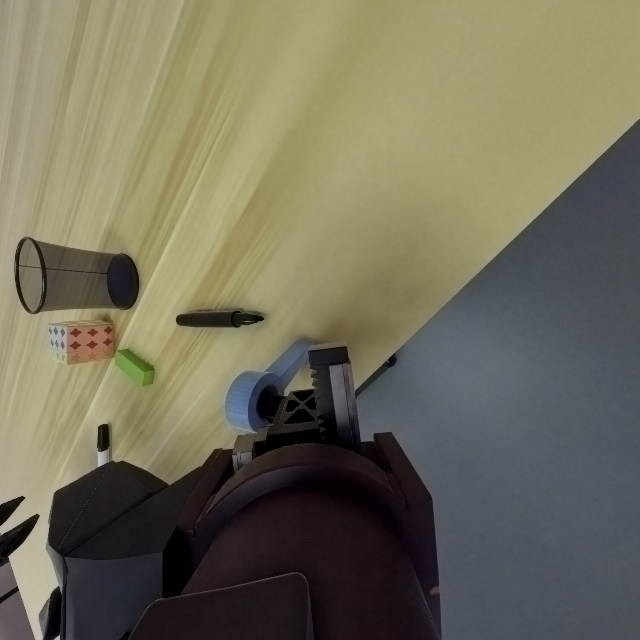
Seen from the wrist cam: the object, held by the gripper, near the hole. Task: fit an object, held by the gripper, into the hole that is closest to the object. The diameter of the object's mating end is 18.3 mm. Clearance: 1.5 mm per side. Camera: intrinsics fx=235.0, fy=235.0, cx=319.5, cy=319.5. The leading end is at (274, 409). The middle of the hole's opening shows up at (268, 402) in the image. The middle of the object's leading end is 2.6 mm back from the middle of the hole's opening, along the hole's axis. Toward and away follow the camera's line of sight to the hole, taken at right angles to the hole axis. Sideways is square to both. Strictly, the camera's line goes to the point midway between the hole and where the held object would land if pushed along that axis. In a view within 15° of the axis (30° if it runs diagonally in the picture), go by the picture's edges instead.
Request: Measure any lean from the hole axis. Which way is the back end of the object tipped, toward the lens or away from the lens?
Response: Toward the lens

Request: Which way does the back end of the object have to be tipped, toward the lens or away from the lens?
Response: Away from the lens

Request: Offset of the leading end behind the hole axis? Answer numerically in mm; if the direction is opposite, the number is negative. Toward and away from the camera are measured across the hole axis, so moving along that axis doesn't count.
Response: 5

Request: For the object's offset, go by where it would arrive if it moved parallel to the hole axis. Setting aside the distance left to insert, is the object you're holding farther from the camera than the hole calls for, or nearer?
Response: Farther
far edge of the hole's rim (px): (276, 404)
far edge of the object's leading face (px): (282, 410)
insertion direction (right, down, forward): [-0.90, 0.01, 0.44]
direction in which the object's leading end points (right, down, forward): [-0.88, 0.08, 0.47]
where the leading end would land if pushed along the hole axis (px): (271, 408)
